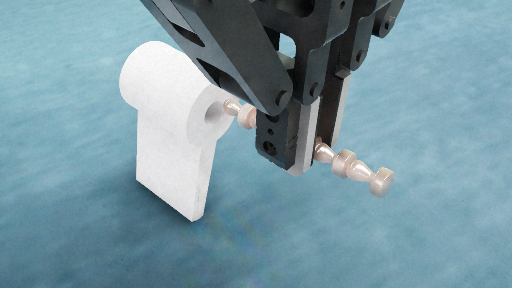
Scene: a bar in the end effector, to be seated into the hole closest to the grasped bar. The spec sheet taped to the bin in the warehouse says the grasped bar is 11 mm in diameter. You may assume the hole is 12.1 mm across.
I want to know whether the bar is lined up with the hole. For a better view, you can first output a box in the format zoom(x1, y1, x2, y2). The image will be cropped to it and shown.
zoom(190, 60, 290, 160)
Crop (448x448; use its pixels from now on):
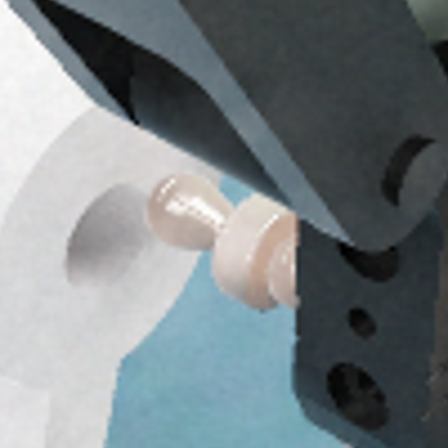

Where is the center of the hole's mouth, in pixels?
(108, 238)

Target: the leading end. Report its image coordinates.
(162, 200)

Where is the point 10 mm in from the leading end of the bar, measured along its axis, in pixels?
(237, 237)

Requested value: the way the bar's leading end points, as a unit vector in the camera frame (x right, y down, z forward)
[-0.76, -0.41, 0.51]

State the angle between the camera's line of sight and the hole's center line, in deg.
56.0°

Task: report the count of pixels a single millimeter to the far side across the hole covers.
5.7

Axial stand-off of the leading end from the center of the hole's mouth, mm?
1 mm

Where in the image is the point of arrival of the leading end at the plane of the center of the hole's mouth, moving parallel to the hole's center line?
(153, 194)

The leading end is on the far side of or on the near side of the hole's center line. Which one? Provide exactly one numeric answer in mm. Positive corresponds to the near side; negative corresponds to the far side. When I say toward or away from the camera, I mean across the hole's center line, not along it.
-3

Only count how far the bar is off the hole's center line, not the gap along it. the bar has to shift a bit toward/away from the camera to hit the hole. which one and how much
toward, 3 mm

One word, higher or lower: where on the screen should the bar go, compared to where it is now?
lower

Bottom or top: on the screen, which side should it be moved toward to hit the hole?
bottom
